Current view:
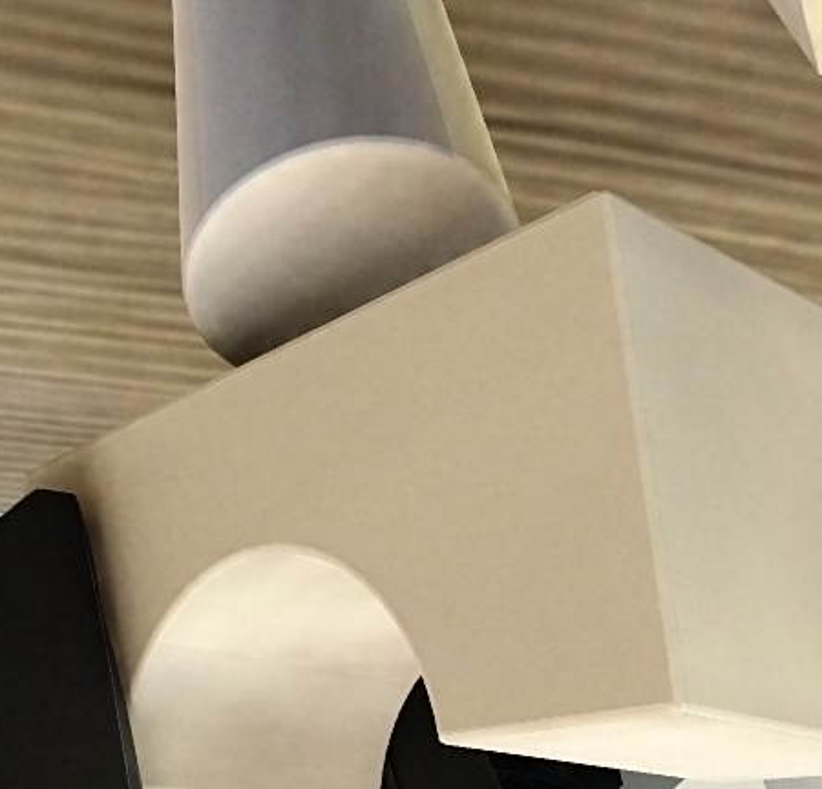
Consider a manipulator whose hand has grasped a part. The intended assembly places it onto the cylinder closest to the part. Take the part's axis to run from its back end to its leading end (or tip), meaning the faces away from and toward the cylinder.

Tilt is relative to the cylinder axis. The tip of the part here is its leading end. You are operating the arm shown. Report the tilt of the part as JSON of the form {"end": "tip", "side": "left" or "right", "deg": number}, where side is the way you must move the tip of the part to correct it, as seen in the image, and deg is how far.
{"end": "tip", "side": "left", "deg": 6}

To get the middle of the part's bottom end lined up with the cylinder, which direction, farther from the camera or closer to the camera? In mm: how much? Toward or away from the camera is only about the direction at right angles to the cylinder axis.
Closer, 1 mm

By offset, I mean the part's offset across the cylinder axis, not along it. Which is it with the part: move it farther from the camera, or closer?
Move it closer to the camera, 1 mm.

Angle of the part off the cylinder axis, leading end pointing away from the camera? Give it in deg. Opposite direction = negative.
-21
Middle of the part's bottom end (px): (377, 409)
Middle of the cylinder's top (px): (352, 283)
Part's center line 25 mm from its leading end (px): (399, 726)
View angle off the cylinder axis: 41°
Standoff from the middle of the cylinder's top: 15 mm
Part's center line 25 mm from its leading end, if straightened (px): (426, 678)
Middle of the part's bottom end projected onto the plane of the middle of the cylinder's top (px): (354, 288)
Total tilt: 22°
